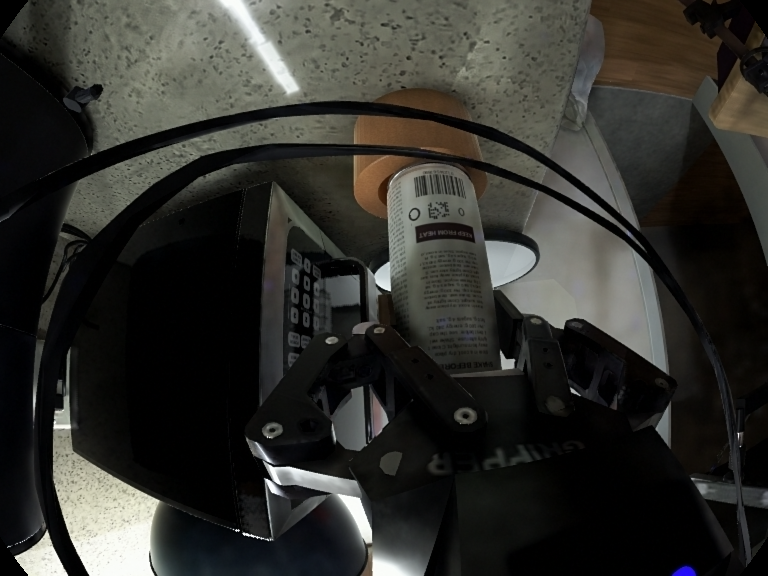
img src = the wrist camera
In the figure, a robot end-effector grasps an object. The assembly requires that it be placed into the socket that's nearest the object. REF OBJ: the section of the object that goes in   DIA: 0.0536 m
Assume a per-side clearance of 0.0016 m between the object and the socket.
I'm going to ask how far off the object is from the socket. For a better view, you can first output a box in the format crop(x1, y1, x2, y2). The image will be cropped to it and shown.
crop(240, 100, 610, 470)
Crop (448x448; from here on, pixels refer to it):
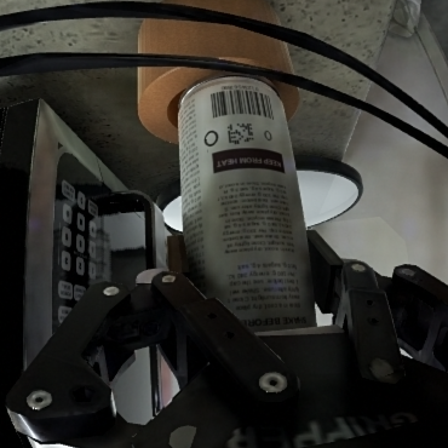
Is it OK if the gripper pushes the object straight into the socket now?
No. Tilt the object's back end 3.6 deg further from the camera, pivoting on its leading end. Move the object 5.7 mm to the left and 9.3 mm further from the camera. Then push it straight in.
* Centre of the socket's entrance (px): (219, 111)
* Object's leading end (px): (229, 104)
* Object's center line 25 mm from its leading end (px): (234, 145)
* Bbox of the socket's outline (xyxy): [167, 79, 271, 136]
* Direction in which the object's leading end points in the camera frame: [-0.03, -0.94, 0.33]
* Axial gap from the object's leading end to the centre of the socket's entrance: 2.4 mm
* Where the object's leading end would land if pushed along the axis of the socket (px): (229, 100)
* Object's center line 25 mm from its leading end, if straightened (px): (235, 146)
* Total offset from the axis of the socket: 10.9 mm
